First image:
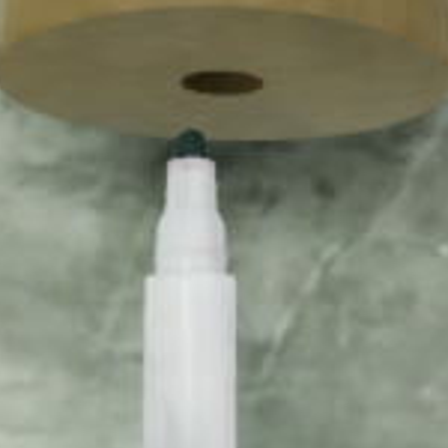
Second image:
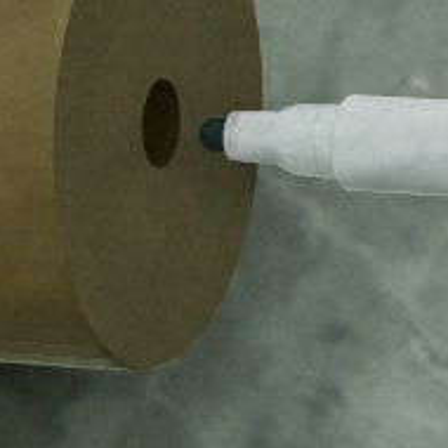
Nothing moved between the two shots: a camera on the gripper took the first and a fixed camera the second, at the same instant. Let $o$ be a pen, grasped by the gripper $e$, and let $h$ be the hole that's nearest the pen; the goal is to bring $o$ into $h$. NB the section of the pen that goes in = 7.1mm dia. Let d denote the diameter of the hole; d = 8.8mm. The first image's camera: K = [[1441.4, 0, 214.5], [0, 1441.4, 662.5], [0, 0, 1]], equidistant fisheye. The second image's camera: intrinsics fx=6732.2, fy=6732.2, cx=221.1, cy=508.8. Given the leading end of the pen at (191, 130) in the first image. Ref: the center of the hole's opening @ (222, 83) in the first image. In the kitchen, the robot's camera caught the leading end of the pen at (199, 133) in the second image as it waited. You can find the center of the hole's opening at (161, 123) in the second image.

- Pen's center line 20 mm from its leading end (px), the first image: (190, 320)
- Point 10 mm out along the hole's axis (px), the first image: (220, 173)
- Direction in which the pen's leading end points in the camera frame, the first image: [0.00, -0.99, -0.12]
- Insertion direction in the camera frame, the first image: [0.02, -0.99, -0.10]
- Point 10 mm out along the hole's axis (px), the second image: (253, 128)
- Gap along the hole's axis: 5.9 mm
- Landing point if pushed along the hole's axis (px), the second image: (144, 130)
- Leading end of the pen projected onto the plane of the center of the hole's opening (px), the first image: (192, 76)

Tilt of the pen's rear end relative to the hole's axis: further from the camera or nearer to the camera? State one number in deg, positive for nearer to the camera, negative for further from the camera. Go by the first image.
-1

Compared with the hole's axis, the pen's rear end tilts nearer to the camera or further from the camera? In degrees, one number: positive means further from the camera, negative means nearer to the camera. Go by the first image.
1

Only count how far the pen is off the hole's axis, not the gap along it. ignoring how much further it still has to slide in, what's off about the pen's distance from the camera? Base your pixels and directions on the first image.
it's too close

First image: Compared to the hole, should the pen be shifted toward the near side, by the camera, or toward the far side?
Toward the far side, 2.2 mm.
